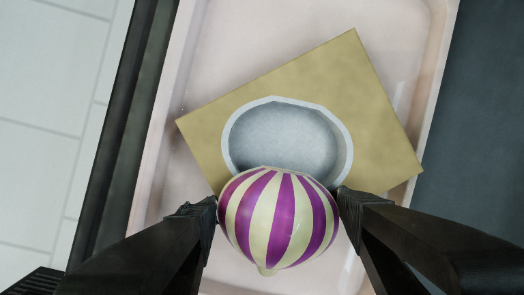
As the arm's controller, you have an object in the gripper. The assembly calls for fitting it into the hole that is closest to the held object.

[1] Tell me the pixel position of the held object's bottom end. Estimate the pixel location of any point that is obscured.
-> [276, 214]

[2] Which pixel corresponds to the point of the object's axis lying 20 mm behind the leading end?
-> [280, 224]

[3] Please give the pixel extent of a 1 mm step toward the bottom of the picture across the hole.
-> 2.1

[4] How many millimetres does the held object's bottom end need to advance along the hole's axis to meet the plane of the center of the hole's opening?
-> Unclear when looking along the axis: roughly 0 to 7 mm. A side view would help.

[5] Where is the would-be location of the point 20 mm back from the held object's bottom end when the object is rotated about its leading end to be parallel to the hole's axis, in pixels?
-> [282, 226]

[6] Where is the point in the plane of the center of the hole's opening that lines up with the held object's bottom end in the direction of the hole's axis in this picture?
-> [276, 213]

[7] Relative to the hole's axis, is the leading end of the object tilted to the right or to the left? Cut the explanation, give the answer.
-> Right

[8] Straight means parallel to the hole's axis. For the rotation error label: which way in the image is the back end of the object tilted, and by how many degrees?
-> Left, 3°

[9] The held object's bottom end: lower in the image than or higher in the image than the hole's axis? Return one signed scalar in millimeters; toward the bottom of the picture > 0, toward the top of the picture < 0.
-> +29.9

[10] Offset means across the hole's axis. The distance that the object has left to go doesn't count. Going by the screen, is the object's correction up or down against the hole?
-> The correction is up on the screen.

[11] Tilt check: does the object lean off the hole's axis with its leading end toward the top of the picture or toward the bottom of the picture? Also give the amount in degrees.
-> Down, 3°

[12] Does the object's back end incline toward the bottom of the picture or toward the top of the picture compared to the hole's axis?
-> Up

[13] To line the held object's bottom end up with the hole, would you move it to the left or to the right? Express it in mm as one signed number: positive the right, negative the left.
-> +5.5

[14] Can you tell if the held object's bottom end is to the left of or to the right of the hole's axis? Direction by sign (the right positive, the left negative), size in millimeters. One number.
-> -5.5

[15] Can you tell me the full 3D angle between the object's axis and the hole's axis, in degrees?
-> 4°
